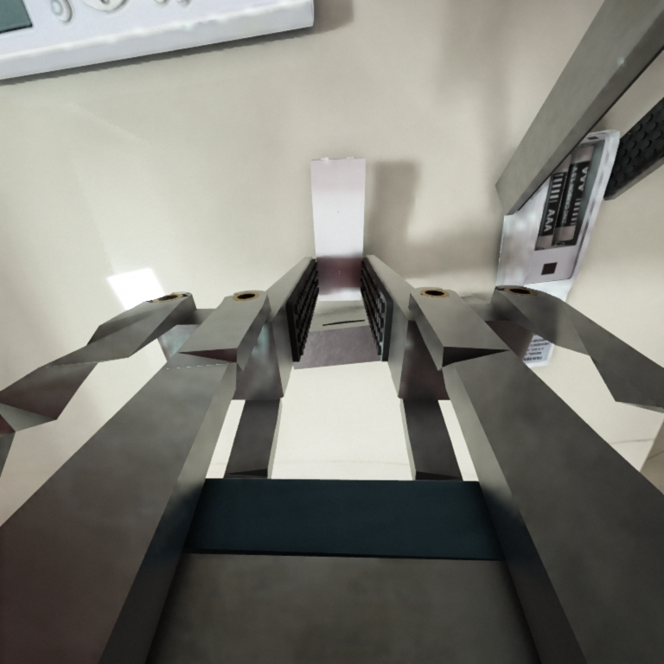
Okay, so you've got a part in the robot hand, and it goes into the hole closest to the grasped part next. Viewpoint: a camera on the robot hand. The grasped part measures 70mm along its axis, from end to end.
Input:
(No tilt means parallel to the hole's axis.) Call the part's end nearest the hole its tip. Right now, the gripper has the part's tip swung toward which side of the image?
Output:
Left

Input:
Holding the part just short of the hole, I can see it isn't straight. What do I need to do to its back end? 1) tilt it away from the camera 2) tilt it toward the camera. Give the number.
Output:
1
